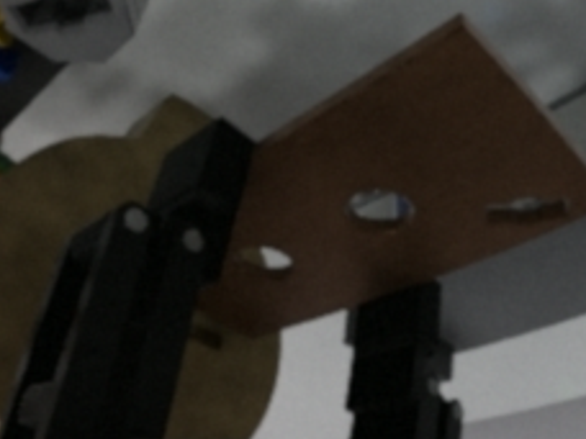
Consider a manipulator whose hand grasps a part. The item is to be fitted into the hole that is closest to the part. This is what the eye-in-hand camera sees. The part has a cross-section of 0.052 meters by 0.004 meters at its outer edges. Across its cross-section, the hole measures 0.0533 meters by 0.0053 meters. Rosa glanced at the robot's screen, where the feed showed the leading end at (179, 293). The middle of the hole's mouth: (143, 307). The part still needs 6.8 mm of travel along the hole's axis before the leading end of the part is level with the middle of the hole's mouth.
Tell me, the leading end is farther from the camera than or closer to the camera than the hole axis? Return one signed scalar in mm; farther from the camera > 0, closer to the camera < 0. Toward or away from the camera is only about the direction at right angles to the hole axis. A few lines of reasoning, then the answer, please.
Leading end at (179, 293), hole at (143, 307)
Gap along the axis ≈ 6.8 mm
Pushed straight in, it lands at (164, 298)
Its miss has a component of 23.5 px farther from the camera
Scale that way ≈ 3.09 px/mm
Offset = 23.5 / 3.09 = 7.6 mm
Answer: 7.6
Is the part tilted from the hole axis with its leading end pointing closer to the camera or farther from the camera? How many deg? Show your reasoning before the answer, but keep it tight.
If it were straight, the part would be seen about 37° from end-on
It's seen about 39° from end-on
Its rear end leans 39 - 37 = 2° farther from the camera, so its leading end points closer to the camera
Answer: 2° closer
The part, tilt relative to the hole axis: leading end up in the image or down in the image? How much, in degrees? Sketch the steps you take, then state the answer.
Leading end at (179, 293)
50 mm back along its center line: (319, 233)
If it were straight, that would be at (318, 239)
The difference has a component of 4.9 px up in the image
At about 4.81 px/mm, that's 4.9 / 4.81 = 1.0 mm
Its rear end leans asin(1.0 / 50) = 1° that way, so its leading end points down in the image
Answer: 1° down
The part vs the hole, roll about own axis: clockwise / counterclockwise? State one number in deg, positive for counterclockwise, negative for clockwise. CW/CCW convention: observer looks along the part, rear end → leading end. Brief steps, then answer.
Across its leading end, its midline runs from (96, 244) to (252, 334)
Matched to the hole, that would run from (94, 250) to (253, 328)
So it's rolled about 4° clockwise
Answer: -4
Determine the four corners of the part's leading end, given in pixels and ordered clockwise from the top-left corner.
(99, 237), (253, 328), (251, 341), (94, 250)
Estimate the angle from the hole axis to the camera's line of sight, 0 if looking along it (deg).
34
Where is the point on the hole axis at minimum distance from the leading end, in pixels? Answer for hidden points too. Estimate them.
(157, 302)
